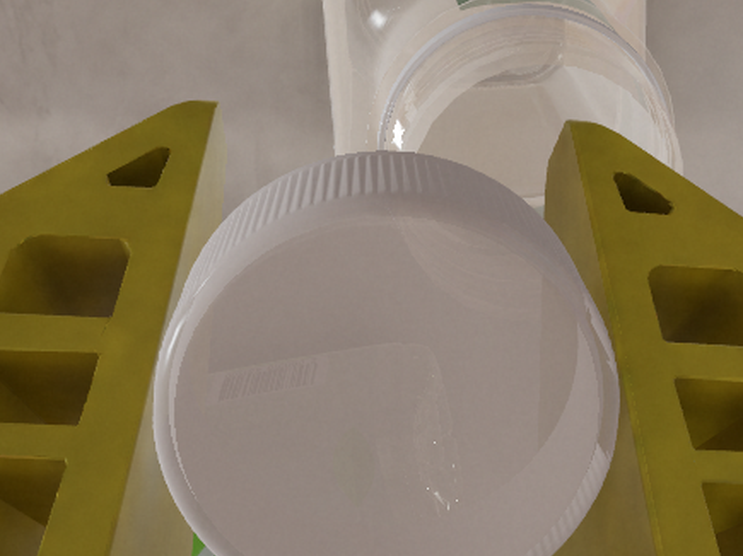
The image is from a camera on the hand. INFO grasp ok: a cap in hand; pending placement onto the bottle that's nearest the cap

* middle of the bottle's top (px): [540, 193]
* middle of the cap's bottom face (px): [384, 353]
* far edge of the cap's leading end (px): [428, 531]
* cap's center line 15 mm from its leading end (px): [388, 422]
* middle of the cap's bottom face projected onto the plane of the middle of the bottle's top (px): [381, 227]

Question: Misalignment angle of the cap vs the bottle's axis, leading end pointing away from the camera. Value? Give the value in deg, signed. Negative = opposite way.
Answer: 5.5

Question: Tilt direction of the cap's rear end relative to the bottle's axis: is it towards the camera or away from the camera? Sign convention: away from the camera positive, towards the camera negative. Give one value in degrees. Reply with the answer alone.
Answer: -5.5

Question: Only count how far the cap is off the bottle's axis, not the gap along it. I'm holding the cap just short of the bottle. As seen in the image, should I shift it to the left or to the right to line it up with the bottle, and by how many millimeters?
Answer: To the right, 20.2 mm

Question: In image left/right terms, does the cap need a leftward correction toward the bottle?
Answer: No

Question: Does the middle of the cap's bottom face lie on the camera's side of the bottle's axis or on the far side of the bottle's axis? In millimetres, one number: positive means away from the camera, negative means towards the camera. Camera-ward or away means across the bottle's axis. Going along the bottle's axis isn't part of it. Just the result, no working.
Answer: 0.1

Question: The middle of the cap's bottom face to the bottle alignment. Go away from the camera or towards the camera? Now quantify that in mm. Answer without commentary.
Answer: towards, 0.1 mm
